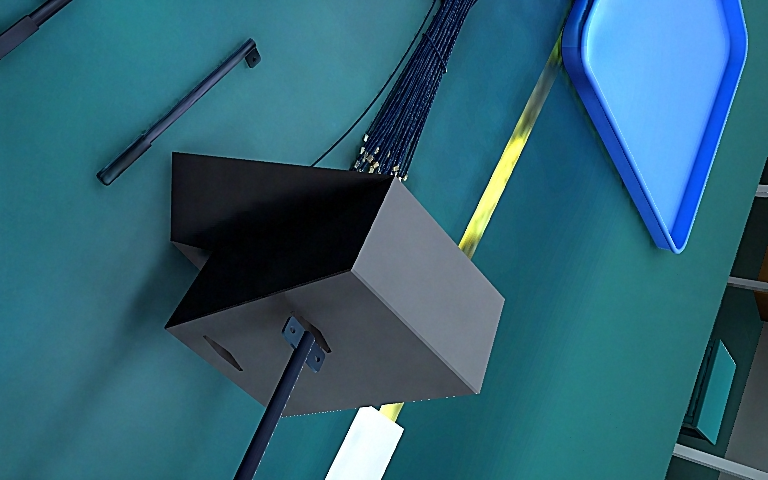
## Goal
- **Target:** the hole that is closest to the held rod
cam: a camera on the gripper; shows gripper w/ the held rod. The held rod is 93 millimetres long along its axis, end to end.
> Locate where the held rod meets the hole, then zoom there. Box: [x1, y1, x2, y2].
[180, 200, 460, 480]
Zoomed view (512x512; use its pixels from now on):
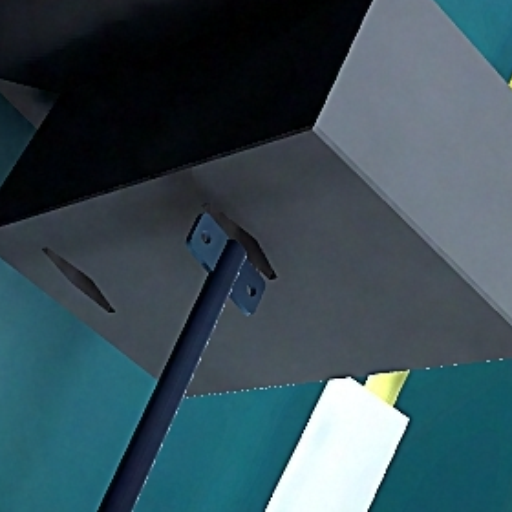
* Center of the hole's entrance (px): [242, 241]
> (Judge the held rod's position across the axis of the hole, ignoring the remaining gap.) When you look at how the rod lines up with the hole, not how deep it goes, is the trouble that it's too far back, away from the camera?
No
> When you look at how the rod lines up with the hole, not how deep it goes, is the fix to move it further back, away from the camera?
Yes
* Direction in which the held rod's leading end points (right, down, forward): [0.26, -0.63, 0.73]
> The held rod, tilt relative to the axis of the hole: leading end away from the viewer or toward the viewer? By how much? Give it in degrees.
Away, 9°
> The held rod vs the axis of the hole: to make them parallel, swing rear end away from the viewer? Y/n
Yes
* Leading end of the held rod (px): [235, 247]
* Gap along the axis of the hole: 5 mm
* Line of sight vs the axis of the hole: 61°
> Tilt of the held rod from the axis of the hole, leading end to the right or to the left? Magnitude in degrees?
Left, 1°
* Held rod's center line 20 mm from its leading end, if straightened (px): [185, 351]
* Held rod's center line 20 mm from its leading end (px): [191, 343]
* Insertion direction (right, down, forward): [0.32, -0.72, 0.62]
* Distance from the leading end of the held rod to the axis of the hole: 7 mm
